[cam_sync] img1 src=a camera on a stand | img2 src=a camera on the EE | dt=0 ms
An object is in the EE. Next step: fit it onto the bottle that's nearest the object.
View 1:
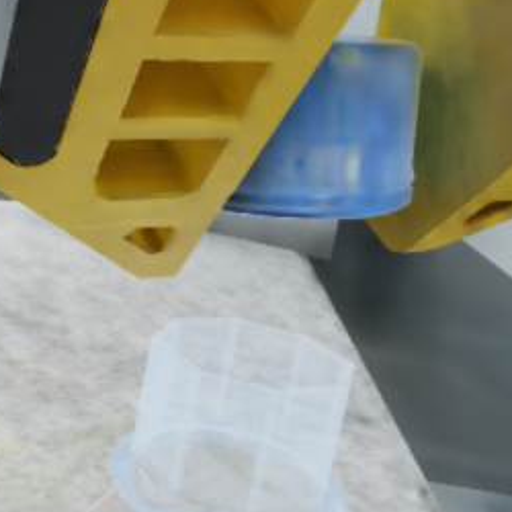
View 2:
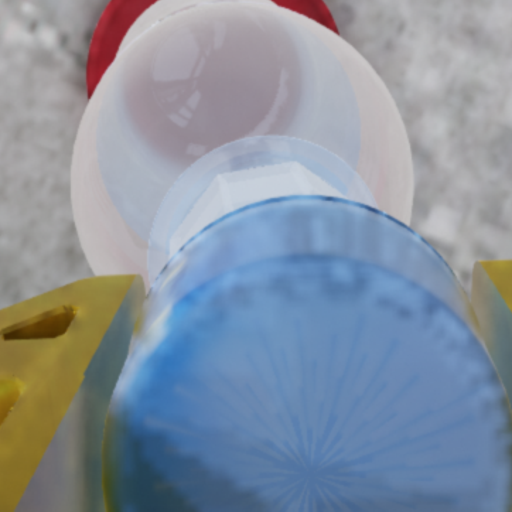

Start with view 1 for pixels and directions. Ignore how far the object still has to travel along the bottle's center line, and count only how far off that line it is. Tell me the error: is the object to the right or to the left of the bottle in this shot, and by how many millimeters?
To the left, 1.1 millimeters

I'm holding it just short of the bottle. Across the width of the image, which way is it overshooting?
To the left.

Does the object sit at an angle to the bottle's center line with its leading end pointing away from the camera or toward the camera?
Away

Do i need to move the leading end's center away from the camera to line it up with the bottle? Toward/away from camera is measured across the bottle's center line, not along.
No

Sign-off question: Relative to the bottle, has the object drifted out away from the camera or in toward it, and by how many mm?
Out away from the camera, 1.5 mm

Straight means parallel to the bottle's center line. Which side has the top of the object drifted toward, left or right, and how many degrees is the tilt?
Left, 6°

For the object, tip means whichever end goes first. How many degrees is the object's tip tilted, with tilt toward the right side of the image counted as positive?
6°
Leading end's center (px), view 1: (278,190)
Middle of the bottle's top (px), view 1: (254,352)
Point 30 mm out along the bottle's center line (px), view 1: (301,119)
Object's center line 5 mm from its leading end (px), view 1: (281,150)
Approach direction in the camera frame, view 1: [-0.17, 0.96, 0.22]
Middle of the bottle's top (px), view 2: (284,305)
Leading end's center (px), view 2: (306,366)
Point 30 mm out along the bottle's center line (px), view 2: (324,435)
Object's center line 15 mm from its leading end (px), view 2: (309,447)
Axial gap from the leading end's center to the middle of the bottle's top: 20.8 mm
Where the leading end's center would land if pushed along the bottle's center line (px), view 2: (282,289)
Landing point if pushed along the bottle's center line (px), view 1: (247,346)

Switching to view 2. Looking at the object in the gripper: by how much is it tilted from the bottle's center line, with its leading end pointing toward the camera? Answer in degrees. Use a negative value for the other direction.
-3
